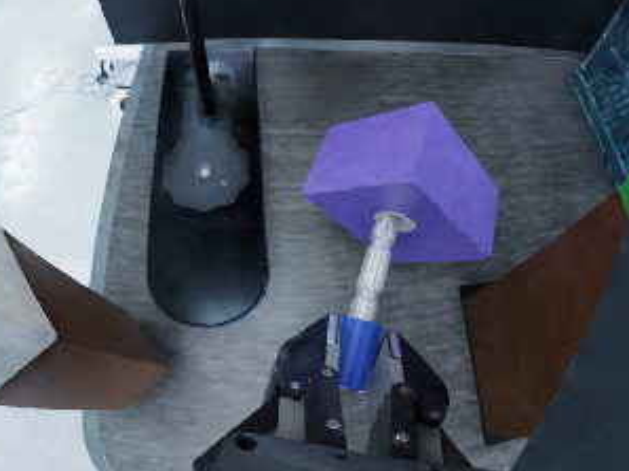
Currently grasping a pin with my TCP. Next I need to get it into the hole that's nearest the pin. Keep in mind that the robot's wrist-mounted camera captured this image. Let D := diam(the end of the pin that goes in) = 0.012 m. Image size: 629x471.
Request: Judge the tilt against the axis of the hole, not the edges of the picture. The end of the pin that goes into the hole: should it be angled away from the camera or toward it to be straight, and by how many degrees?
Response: Away from the camera, 5°
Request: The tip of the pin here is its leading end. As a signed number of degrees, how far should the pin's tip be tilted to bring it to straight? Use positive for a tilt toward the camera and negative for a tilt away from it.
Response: -5°
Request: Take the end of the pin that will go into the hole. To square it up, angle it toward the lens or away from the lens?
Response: Away from the lens
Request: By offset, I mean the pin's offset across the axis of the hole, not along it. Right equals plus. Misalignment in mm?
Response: -3.8 mm
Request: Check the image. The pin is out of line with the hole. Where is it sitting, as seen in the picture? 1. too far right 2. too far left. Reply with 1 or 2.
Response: 2
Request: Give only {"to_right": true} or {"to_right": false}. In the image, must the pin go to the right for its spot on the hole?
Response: {"to_right": true}
